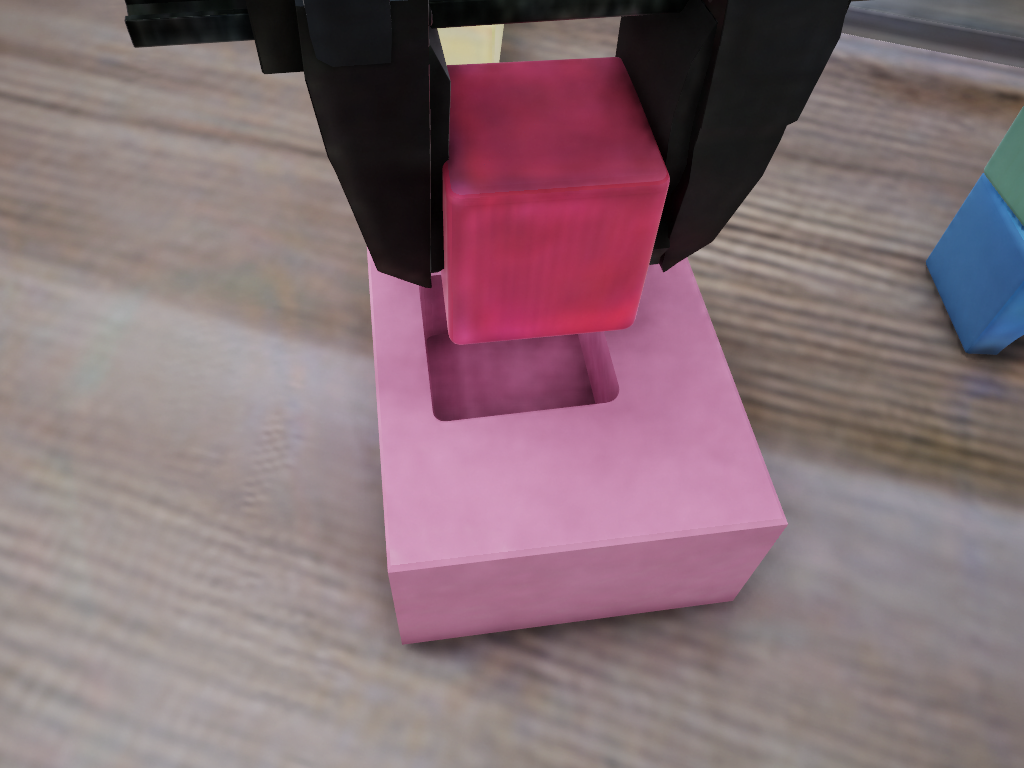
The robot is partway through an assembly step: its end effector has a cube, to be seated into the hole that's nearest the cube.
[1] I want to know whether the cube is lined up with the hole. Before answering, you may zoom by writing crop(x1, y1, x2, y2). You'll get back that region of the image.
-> crop(270, 0, 760, 490)
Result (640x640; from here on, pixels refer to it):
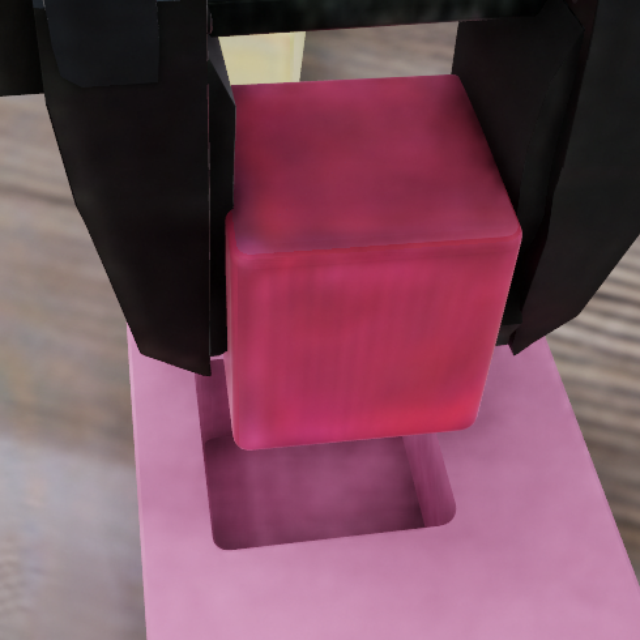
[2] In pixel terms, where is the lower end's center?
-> (339, 354)
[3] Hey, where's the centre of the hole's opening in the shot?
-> (320, 438)
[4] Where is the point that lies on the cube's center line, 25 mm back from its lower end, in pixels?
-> (354, 190)
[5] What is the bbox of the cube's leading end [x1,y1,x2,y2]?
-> [213, 268, 480, 456]
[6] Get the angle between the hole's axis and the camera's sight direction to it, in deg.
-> 39°
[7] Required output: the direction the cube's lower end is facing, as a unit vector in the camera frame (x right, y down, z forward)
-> [-0.04, 0.60, 0.80]
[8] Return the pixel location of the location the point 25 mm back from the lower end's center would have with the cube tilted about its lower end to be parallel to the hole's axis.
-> (354, 193)
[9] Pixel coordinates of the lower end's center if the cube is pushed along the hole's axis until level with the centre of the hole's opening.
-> (333, 423)
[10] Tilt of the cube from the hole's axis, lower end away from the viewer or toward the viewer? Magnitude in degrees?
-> Toward, 1°
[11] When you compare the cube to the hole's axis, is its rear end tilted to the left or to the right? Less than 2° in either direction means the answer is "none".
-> none
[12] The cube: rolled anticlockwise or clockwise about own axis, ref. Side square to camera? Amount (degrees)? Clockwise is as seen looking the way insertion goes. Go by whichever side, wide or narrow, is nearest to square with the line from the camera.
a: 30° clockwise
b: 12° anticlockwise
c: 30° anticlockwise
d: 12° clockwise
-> b
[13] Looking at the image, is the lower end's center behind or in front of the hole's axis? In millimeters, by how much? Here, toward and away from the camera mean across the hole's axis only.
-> Behind, 2.9 mm
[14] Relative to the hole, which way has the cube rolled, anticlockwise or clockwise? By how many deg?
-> Clockwise, 1°
